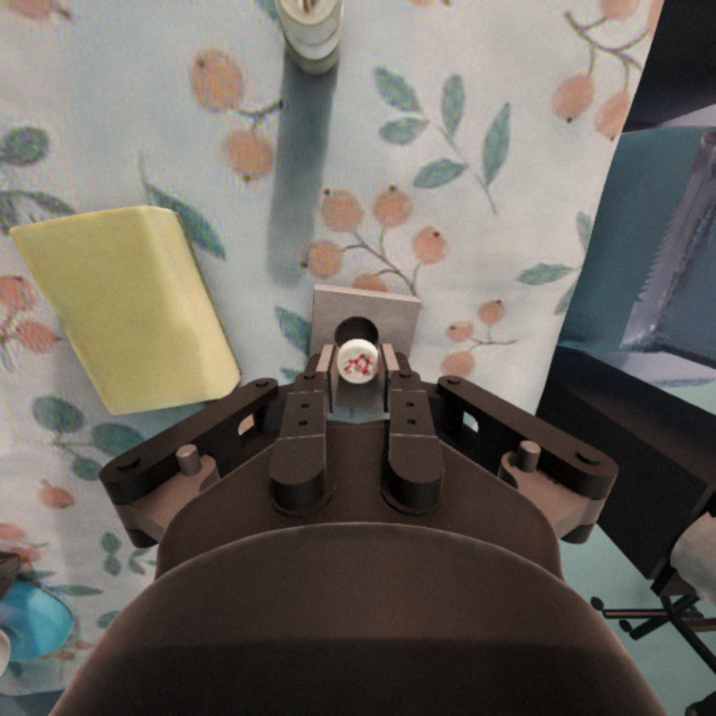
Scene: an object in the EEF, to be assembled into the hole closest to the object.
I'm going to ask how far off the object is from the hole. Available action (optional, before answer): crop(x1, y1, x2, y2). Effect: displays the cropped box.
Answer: crop(290, 280, 420, 410)
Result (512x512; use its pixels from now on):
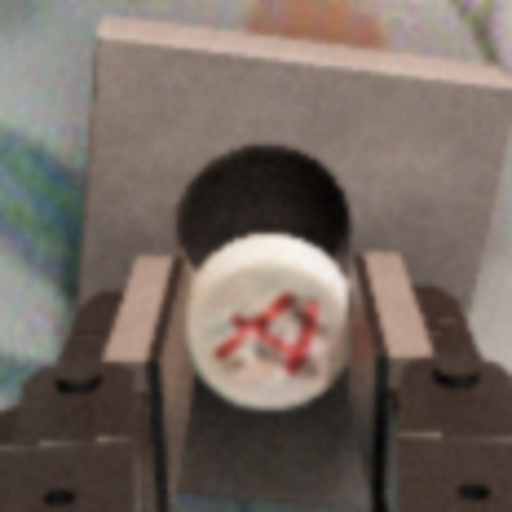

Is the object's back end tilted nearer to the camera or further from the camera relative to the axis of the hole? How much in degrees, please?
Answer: 1.1° further

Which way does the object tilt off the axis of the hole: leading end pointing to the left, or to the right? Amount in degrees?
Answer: 3.4° right

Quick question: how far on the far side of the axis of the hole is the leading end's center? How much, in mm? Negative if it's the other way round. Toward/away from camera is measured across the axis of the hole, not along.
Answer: 10.7

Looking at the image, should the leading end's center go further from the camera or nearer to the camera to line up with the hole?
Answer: Nearer
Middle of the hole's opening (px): x=263, y=231
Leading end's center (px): x=269, y=308
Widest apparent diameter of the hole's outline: 177 px
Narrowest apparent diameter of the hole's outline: 166 px
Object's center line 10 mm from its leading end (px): x=269, y=338
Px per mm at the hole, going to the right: 6.8
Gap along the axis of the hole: 3.9 mm
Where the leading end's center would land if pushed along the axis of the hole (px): x=267, y=298
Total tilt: 3.5°
